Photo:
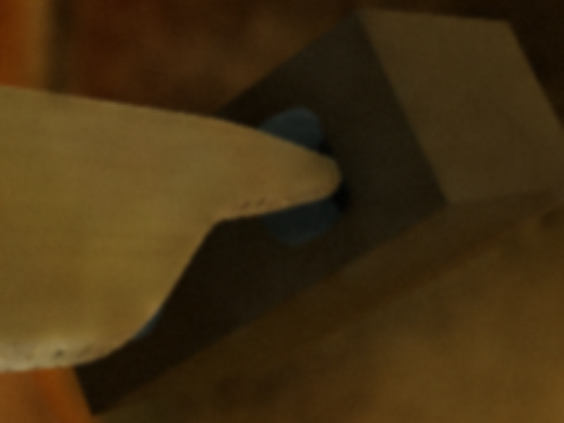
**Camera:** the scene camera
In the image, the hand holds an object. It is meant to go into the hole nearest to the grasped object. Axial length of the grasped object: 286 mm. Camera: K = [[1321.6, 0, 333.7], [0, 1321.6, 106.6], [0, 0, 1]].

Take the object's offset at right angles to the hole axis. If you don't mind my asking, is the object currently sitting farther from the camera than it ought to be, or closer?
closer
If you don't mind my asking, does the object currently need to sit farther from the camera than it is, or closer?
farther
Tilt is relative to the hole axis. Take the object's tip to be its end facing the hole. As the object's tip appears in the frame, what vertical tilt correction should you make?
Tip tilted up
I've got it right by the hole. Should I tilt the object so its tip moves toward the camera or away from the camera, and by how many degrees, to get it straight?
Tip toward the camera, 1.9°
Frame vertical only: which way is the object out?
Toward the bottom
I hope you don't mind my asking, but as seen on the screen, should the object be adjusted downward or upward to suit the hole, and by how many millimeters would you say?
Upward, 0.8 mm
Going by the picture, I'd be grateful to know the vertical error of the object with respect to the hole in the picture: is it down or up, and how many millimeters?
Down, 0.8 mm
